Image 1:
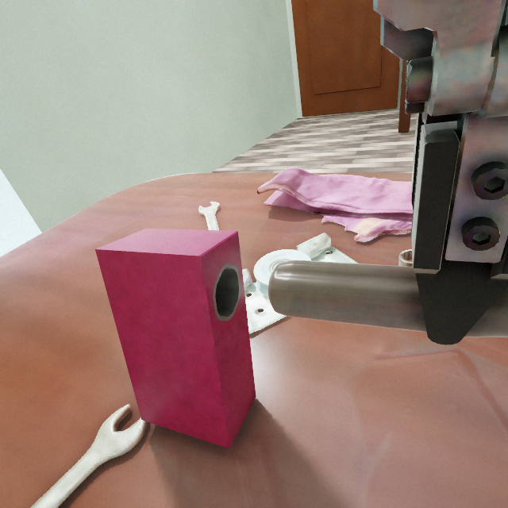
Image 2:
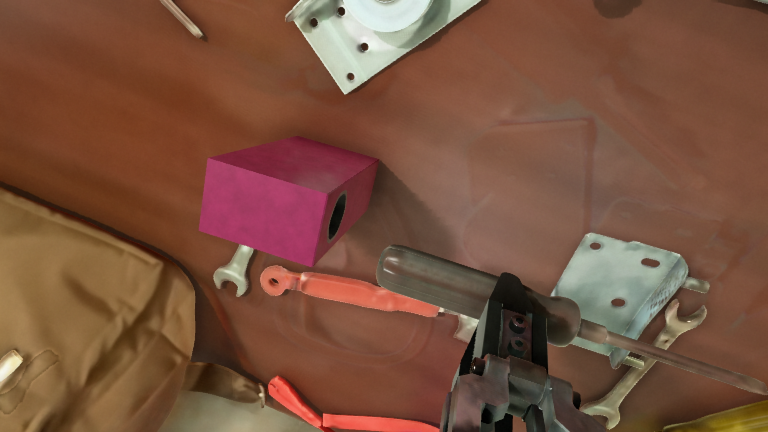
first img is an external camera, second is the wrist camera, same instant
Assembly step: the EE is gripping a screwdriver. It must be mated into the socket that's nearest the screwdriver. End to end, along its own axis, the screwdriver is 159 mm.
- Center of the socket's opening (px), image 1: (228,292)
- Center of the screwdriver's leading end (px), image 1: (273,287)
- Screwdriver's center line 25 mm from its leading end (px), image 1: (343,293)
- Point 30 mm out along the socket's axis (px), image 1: (294,299)
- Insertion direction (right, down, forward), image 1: [-0.92, -0.05, 0.39]
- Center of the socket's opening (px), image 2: (337,216)
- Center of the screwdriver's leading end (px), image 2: (379,262)
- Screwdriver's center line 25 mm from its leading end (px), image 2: (434,280)
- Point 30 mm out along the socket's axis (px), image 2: (400,235)
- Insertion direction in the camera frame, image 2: [-0.95, -0.29, 0.12]
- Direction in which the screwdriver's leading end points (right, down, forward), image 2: [-0.95, -0.29, 0.14]
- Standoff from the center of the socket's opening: 25.3 mm
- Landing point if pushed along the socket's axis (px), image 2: (325,245)
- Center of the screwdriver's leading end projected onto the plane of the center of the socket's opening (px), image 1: (212,281)

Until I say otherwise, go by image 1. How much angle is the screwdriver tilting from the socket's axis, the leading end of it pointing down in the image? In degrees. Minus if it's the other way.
1

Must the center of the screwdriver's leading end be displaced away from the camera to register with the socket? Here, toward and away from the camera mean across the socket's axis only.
Yes

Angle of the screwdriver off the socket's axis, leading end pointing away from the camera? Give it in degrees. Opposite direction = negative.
1

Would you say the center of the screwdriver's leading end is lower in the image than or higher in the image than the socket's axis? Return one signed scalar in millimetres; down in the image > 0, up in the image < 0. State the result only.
-4.0

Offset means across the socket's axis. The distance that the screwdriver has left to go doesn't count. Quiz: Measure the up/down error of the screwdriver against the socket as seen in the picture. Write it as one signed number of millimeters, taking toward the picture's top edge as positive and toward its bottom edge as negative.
+4.0 mm
